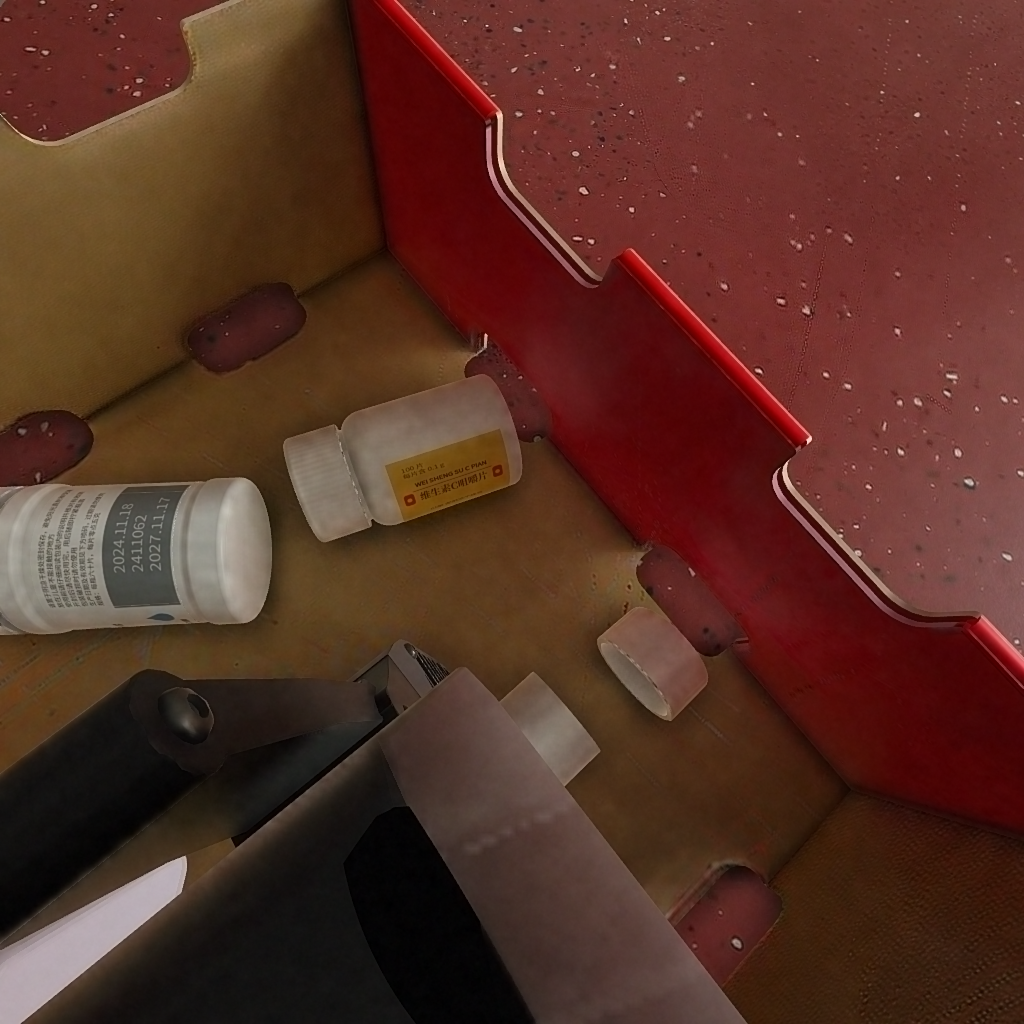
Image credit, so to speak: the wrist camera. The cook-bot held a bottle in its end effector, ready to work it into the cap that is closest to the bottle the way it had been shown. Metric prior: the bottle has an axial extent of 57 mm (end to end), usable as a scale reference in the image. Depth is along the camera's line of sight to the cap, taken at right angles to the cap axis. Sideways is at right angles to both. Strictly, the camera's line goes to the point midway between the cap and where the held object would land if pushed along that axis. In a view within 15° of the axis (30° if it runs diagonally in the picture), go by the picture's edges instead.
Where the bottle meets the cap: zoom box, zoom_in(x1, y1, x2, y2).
zoom_in(510, 490, 800, 780)
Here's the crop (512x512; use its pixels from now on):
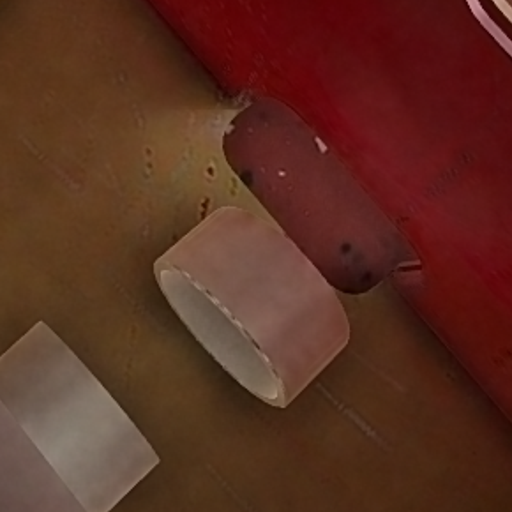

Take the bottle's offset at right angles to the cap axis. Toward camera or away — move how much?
14.1 mm away from the camera.

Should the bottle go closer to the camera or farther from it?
Farther

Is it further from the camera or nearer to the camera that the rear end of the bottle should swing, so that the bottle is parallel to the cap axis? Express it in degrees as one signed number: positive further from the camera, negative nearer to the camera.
-3

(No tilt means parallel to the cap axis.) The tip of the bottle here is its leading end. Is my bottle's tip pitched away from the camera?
No.

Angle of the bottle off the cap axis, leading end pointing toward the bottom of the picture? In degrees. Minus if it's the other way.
-1
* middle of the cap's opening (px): [216, 333]
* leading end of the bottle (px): [98, 389]
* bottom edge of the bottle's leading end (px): [159, 461]
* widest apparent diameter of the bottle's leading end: 184 px
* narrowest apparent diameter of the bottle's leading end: 10 px
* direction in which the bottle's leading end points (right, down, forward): [0.76, -0.62, 0.20]
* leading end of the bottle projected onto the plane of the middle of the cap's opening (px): [206, 291]
